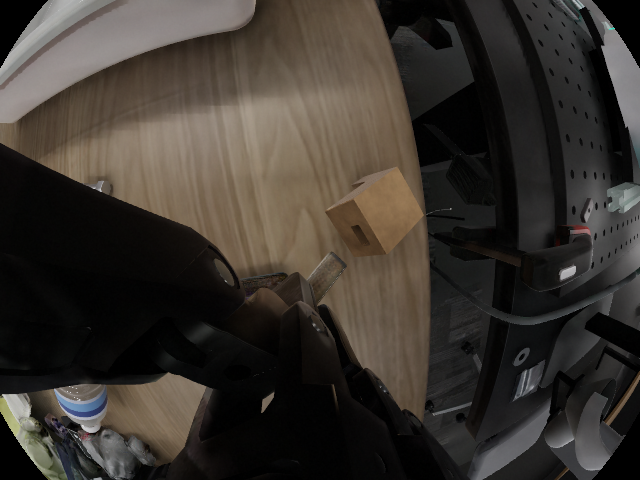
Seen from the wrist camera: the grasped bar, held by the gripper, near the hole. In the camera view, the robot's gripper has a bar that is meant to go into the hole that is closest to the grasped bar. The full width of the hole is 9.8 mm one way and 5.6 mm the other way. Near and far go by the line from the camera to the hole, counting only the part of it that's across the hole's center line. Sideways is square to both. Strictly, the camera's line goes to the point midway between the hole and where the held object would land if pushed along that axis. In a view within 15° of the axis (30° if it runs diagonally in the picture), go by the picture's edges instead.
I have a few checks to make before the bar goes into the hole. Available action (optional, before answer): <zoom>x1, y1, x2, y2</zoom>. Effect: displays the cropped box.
<zoom>290, 200, 390, 300</zoom>
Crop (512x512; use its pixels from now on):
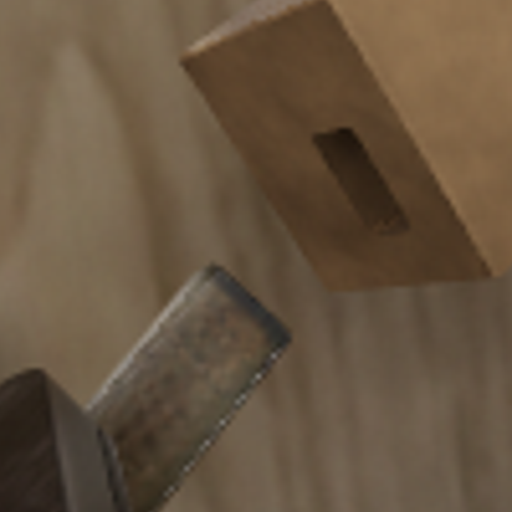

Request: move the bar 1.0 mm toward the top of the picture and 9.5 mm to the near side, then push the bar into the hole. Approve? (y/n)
No. Tilt the bar's rear end 9.3° toward the top of the picture, pivoting on its leading end. Turn it 12.2° clockwise, as seen from its rear end. Then make that move, and push it straight in.
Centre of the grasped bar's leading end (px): [244, 303]
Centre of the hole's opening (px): [362, 183]
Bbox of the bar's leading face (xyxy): [192, 257, 298, 347]
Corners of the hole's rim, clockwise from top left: [309, 136], [350, 125], [415, 231], [372, 237]
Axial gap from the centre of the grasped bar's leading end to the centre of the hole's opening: 9.9 mm
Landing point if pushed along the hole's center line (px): [323, 233]
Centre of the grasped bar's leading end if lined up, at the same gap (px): [278, 257]
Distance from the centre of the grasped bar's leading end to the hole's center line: 9.6 mm
